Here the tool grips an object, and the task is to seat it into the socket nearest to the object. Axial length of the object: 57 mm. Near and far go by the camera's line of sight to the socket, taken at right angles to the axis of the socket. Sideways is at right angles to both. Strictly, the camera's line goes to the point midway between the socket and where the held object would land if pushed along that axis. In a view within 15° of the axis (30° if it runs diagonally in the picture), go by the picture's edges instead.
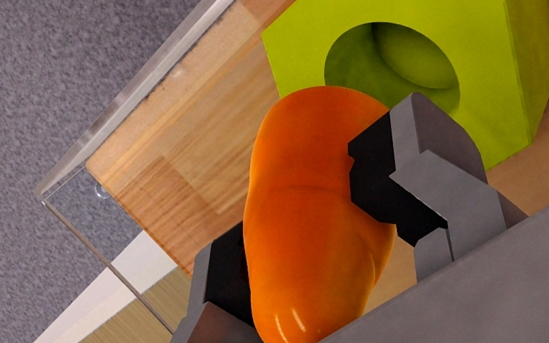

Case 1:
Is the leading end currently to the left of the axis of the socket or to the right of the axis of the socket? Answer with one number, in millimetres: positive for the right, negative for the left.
-1.0
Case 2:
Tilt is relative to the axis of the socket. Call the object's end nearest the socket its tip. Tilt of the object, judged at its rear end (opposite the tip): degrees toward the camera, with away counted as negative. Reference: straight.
6.8°
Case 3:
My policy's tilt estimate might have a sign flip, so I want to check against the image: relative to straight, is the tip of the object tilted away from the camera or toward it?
The tip is tilted away from the camera.
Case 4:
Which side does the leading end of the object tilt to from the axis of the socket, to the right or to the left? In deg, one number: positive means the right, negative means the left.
-11.0
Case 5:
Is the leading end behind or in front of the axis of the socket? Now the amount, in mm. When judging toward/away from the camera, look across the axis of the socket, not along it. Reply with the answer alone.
1.9 mm behind
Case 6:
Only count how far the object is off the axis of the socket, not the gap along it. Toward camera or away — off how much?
1.9 mm away from the camera.
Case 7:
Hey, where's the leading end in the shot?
(334, 153)
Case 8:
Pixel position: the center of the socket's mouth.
(389, 87)
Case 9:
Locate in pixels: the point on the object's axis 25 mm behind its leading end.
(314, 226)
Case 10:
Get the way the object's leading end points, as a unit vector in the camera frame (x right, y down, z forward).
[0.21, -0.48, 0.85]
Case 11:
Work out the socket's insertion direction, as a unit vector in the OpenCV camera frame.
[0.43, -0.46, 0.78]
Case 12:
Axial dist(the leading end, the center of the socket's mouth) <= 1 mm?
No
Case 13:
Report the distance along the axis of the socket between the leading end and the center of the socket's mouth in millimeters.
29.8 mm
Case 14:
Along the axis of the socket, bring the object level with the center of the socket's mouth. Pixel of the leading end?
(381, 90)
